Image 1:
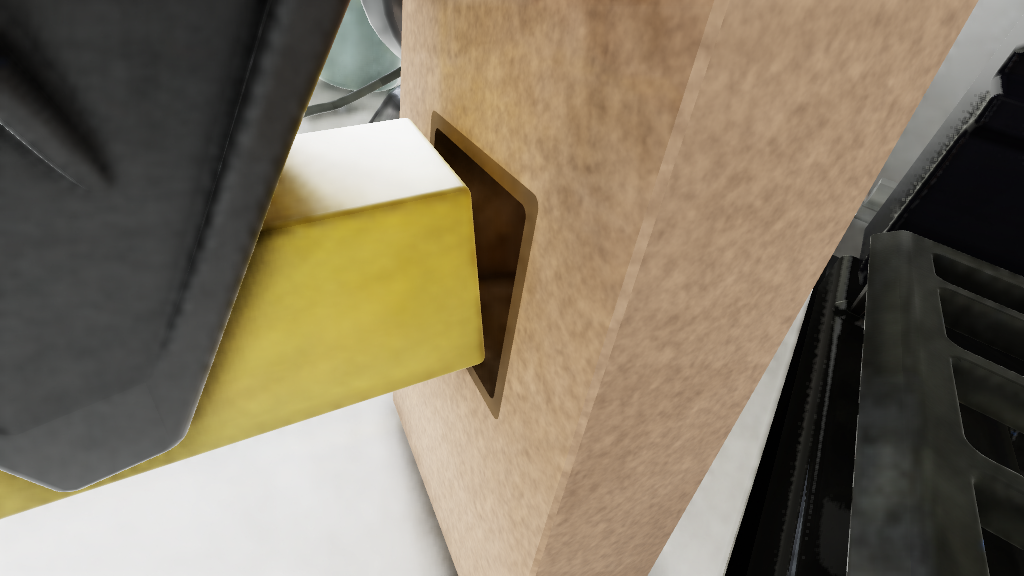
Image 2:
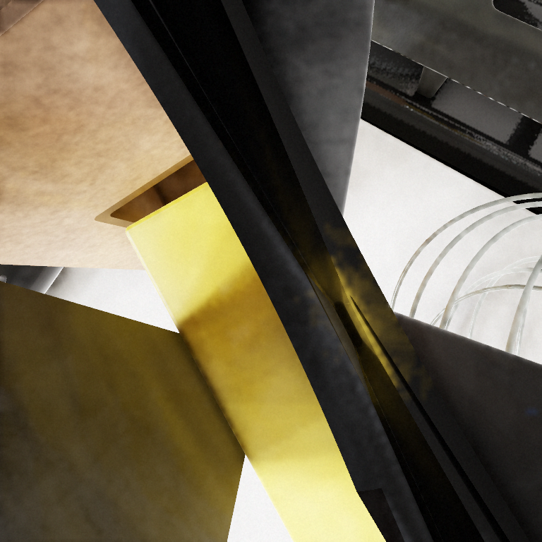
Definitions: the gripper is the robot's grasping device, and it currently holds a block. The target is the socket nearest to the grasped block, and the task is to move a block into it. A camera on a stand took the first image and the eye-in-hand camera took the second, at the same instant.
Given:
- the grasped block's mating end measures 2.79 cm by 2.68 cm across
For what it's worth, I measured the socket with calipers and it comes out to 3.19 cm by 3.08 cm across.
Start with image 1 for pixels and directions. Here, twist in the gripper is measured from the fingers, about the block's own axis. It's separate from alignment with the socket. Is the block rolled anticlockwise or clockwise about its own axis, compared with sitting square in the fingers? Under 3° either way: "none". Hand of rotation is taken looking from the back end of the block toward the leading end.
none

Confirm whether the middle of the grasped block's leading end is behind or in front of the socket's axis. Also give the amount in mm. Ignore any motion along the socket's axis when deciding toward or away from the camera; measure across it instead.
2.9 mm in front

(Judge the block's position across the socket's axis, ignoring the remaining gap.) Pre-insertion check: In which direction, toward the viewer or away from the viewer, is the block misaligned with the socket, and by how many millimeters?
Toward the viewer, 2.9 mm

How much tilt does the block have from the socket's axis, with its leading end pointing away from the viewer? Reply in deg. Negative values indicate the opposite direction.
-8

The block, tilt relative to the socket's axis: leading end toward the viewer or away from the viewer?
toward

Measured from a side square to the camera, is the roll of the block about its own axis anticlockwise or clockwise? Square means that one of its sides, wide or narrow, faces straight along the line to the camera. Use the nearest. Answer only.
clockwise

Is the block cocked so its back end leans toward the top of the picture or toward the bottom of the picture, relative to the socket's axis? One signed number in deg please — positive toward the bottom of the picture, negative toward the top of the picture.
8

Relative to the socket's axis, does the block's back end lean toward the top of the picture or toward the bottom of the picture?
down

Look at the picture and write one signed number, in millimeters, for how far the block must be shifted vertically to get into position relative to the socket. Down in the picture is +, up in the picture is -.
+3.5 mm

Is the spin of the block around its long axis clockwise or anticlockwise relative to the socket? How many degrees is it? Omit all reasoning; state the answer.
0°

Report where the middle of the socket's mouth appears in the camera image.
(462, 257)

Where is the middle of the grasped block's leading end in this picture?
(448, 235)

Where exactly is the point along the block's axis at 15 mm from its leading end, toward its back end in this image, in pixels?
(341, 260)

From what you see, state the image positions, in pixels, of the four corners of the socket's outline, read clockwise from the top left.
(435, 125), (527, 209), (492, 402), (425, 286)

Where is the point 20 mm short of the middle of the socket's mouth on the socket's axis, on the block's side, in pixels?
(325, 272)

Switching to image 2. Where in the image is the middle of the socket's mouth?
(203, 192)

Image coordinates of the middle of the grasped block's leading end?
(204, 197)

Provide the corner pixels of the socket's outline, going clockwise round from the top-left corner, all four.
(107, 215), (241, 127), (276, 174), (179, 234)

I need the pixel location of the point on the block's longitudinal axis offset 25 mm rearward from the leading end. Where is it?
(256, 298)

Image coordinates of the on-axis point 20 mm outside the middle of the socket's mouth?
(242, 267)

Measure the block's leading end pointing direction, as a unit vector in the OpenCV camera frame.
[-0.45, -0.89, -0.08]

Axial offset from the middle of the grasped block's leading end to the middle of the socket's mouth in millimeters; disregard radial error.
3.0 mm

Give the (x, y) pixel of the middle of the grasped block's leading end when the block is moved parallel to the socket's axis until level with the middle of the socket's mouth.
(198, 185)

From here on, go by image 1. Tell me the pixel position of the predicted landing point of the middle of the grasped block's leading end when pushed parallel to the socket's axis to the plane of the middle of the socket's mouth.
(467, 234)
